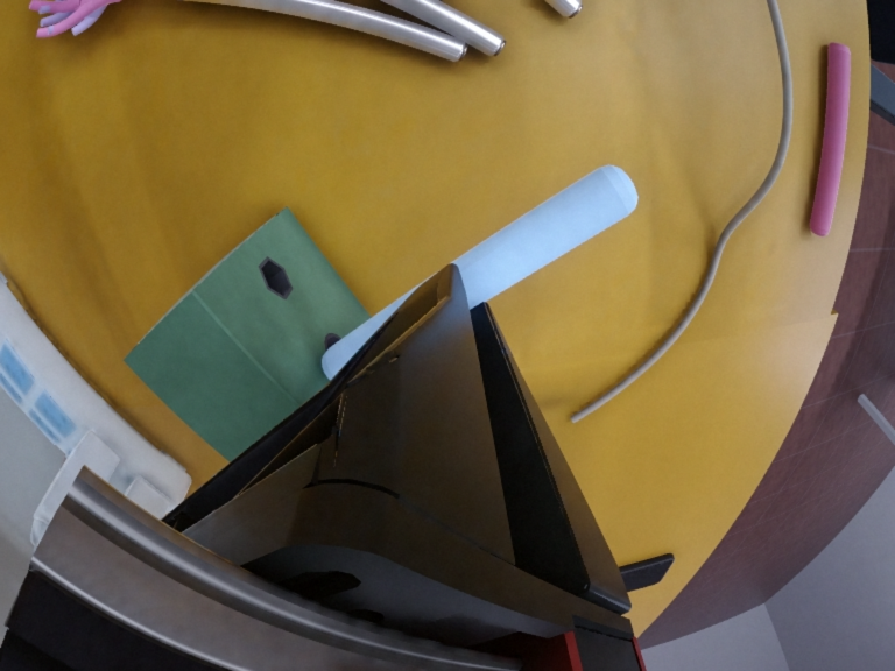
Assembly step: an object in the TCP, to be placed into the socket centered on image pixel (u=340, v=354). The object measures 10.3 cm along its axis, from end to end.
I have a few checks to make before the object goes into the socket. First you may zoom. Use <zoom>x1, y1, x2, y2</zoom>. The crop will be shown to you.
<zoom>280, 320, 400, 440</zoom>
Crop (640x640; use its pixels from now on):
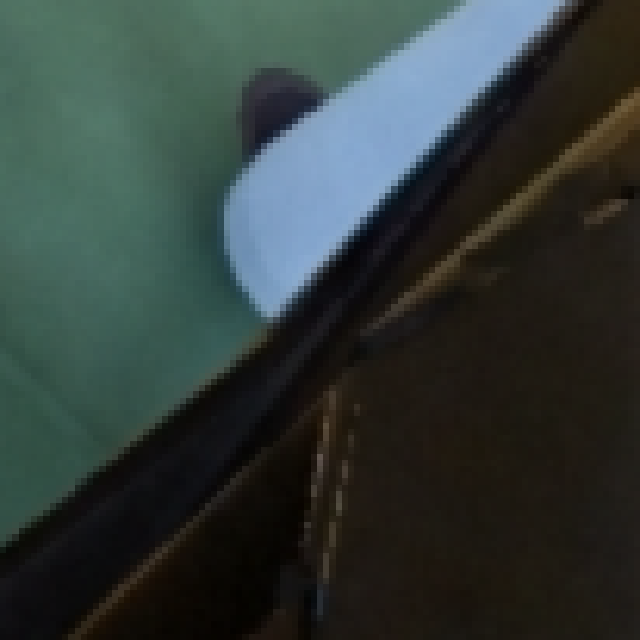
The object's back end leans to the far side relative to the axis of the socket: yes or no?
no
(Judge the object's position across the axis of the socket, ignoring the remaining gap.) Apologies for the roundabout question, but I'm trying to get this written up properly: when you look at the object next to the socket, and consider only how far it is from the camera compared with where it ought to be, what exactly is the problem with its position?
It's too close to the camera
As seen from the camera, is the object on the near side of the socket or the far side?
near
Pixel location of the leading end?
(292, 263)
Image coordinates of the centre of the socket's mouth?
(323, 183)
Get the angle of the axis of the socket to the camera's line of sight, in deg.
60.9 deg
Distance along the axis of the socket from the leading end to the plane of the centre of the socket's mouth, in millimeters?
2.4 mm
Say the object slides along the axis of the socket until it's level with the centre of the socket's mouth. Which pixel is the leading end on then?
(264, 278)
